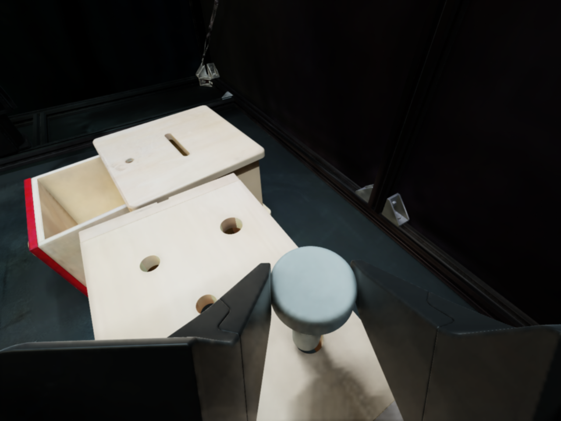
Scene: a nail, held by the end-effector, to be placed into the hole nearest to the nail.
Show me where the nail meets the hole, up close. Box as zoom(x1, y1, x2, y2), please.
zoom(250, 270, 360, 380)
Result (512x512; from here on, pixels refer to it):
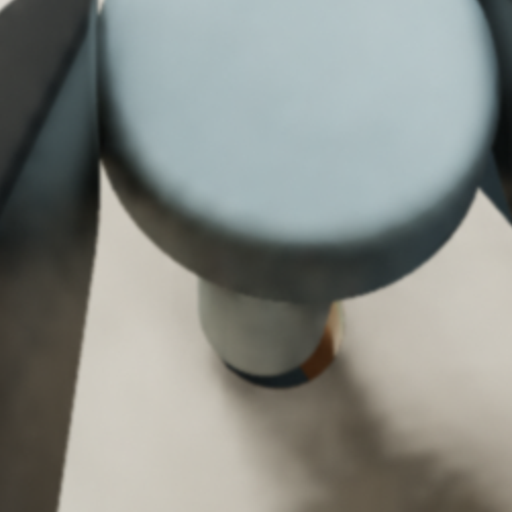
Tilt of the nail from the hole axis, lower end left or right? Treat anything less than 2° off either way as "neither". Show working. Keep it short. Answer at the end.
Lower end at (261, 308)
50 mm back along its center line: (291, 75)
If it were straight, that would be at (294, 85)
The difference has a component of 4.9 px left
At about 12.35 px/mm, that's 4.9 / 12.35 = 0.4 mm
Its top leans asin(0.4 / 50) = 0° that way
So: neither
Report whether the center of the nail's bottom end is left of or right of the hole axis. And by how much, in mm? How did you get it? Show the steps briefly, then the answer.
Lower end at (261, 308), hole at (274, 313)
Gap along the axis ≈ 5.3 mm
Pushed straight in, it lands at (259, 325)
Its miss has a component of 12.7 px left
Scale that way ≈ 8.95 px/mm
Offset = 12.7 / 8.95 = 1.4 mm
So: Left, 1.4 mm
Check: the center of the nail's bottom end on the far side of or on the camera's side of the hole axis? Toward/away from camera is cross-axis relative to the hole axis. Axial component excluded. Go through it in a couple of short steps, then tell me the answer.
Lower end at (261, 308), hole at (274, 313)
Gap along the axis ≈ 5.3 mm
Pushed straight in, it lands at (259, 325)
Its miss has a component of 15.9 px towards the camera
Scale that way ≈ 9.09 px/mm
Offset = 15.9 / 9.09 = 1.7 mm
So: Camera's side
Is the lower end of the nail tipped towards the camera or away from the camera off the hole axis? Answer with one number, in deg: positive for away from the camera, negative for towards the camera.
-1
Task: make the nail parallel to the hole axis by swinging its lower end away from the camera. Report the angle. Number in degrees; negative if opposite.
1
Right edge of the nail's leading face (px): (325, 323)
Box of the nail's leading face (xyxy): [197, 245, 326, 377]
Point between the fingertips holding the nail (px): (261, 18)
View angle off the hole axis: 20°
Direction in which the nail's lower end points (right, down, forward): [0.02, 0.71, 0.70]
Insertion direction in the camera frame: [0.01, 0.70, 0.72]
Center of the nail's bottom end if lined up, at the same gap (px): (277, 295)
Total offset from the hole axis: 2.3 mm
